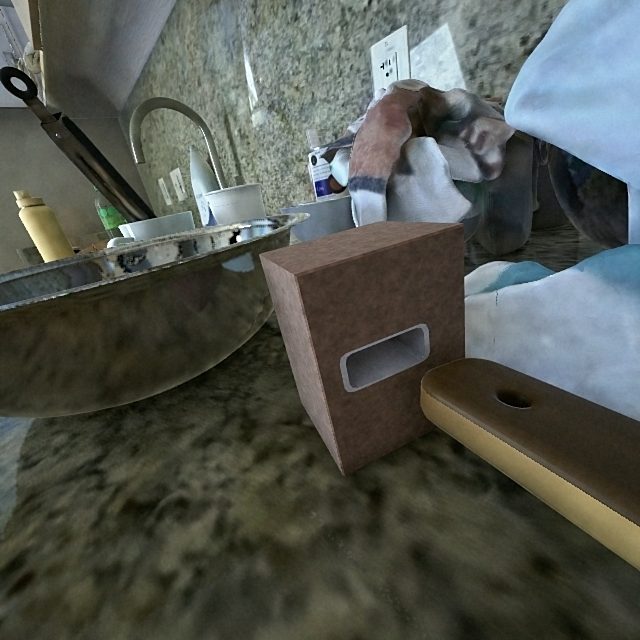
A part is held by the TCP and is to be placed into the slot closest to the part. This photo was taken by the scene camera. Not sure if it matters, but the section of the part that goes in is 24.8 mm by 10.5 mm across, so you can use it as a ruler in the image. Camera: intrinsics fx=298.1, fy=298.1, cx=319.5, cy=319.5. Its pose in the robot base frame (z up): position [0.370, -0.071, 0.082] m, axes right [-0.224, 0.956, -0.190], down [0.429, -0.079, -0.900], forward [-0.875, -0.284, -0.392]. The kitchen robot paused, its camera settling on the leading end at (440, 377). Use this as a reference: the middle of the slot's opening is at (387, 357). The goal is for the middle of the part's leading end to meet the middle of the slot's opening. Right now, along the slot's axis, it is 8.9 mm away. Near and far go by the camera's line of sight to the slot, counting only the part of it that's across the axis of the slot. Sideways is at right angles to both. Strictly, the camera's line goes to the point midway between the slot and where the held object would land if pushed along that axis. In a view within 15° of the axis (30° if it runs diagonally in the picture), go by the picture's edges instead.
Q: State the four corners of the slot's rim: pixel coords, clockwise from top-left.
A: (344, 356), (423, 325), (425, 358), (351, 391)
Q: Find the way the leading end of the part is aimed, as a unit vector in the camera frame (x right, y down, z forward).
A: [-0.45, -0.29, 0.85]
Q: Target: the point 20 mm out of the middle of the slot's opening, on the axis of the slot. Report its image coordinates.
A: (438, 394)
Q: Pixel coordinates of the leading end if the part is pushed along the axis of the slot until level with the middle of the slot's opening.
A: (419, 363)
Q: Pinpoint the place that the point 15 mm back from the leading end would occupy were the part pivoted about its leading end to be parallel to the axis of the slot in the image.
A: (487, 407)
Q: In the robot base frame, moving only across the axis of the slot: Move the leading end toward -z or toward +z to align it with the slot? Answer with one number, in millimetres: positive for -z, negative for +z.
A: -6
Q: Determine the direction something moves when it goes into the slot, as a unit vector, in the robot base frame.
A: [-0.82, -0.58, 0.00]
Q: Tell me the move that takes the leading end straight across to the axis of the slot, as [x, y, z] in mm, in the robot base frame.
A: [6.1, -8.7, 6.3]
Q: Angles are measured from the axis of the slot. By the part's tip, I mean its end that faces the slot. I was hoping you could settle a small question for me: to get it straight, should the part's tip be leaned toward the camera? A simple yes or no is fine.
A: No
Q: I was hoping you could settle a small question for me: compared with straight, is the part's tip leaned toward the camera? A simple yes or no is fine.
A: Yes
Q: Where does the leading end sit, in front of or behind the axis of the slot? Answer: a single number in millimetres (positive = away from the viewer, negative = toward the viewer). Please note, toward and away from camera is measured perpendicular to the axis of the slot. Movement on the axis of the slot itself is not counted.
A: +12
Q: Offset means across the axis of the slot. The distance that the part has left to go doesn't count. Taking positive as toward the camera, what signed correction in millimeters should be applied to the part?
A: +12 mm
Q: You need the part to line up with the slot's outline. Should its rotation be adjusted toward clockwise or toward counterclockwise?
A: It should be adjusted toward counterclockwise.
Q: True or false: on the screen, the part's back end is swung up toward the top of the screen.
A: True
